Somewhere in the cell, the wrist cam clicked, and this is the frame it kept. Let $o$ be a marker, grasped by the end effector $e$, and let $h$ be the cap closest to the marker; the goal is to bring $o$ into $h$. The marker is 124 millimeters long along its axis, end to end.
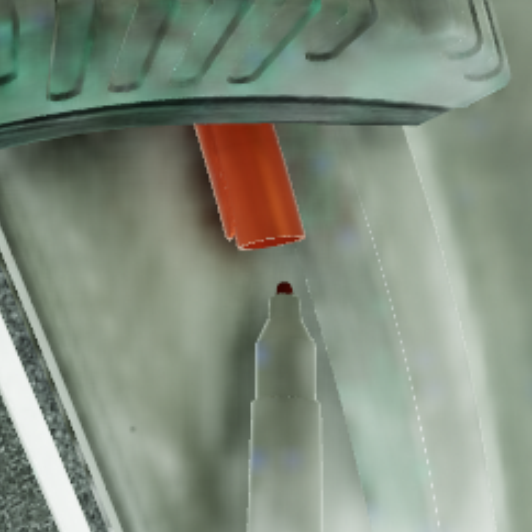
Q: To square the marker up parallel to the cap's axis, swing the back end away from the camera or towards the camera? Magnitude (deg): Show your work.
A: If it were straight, the marker would be seen about 86° from end-on
It's seen about 70° from end-on
Its back end leans 86 - 70 = 16° towards the camera, so its leading end points away from the camera
Answer: 16° away
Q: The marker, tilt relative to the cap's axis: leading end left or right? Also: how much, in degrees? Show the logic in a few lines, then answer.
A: Leading end at (284, 282)
50 mm back along its center line: (285, 487)
If it were straight, that would be at (324, 480)
The difference has a component of 37.7 px left
At about 4.16 px/mm, that's 37.7 / 4.16 = 9.1 mm
Its back end leans asin(9.1 / 50) = 10° that way, so its leading end points right
Answer: 10° right
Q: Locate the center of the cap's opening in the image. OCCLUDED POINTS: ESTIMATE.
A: (271, 242)
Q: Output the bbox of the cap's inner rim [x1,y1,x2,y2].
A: [242, 236, 301, 249]
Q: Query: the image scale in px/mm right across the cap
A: 4.3
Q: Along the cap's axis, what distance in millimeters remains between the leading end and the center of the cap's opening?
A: 10.3 mm
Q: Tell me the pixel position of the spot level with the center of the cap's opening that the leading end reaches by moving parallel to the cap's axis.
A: (274, 242)
